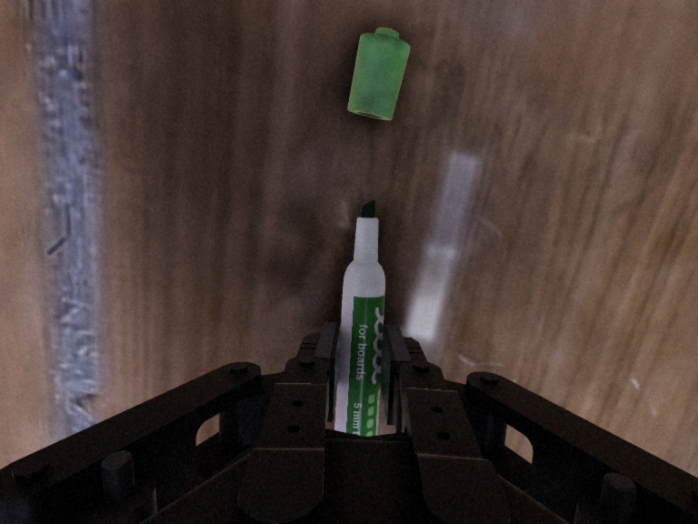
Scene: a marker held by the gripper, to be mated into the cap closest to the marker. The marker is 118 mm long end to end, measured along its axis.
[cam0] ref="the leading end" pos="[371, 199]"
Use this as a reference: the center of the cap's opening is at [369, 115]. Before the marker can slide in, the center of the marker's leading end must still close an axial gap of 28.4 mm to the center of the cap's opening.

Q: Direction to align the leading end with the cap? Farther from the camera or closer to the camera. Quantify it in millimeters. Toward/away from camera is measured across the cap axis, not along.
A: Hard to tell from this view: probably between 12 mm closer and 4 mm farther. A closer look or another angle would help.
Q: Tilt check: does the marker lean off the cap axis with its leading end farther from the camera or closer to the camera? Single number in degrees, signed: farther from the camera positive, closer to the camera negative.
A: 7.4
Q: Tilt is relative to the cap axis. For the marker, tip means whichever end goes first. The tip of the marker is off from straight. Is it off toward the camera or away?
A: away
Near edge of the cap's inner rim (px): [369, 113]
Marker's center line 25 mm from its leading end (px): [367, 266]
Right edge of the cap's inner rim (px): [383, 118]
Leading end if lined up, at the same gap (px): [351, 196]
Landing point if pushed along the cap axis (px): [389, 120]
